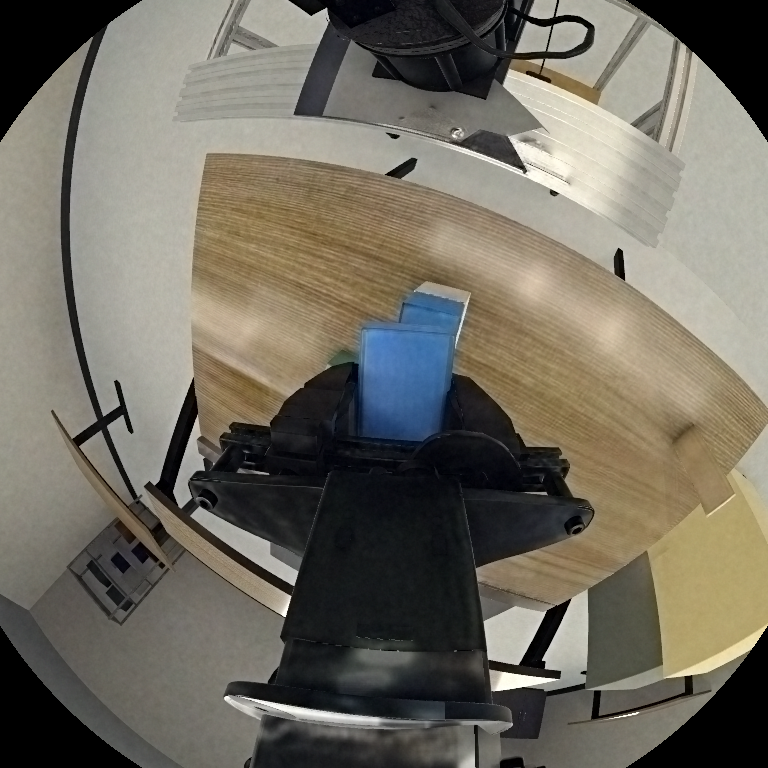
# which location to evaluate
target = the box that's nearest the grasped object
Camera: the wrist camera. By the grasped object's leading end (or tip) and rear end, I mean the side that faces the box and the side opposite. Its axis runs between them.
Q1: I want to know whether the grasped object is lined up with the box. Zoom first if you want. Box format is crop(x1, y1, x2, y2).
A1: crop(280, 270, 540, 530)
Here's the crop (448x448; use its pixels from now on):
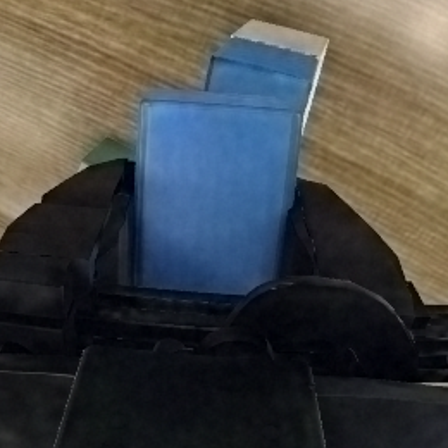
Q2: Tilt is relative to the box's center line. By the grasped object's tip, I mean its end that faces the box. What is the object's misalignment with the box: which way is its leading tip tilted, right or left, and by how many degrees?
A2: Left, 17 degrees
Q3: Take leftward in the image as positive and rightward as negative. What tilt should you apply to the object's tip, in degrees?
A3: -17°
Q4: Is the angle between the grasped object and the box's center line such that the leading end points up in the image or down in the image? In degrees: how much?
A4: Down, 12 deg
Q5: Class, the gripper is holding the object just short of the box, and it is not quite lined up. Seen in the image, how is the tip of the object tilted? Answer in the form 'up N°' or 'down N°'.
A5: down 12°
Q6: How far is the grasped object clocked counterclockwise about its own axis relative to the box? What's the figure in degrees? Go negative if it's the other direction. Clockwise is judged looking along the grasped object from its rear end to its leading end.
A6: 9
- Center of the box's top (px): [236, 163]
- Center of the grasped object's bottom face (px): [203, 216]
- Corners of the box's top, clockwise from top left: [209, 51], [314, 82], [258, 260], [172, 230]
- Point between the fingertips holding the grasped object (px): [207, 212]
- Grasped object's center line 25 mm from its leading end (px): [204, 255]
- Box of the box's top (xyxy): [172, 51, 314, 260]
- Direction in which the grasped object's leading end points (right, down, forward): [0.04, -0.28, 0.96]
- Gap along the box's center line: 31 mm
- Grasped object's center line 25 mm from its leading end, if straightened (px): [166, 275]
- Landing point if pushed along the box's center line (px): [236, 164]
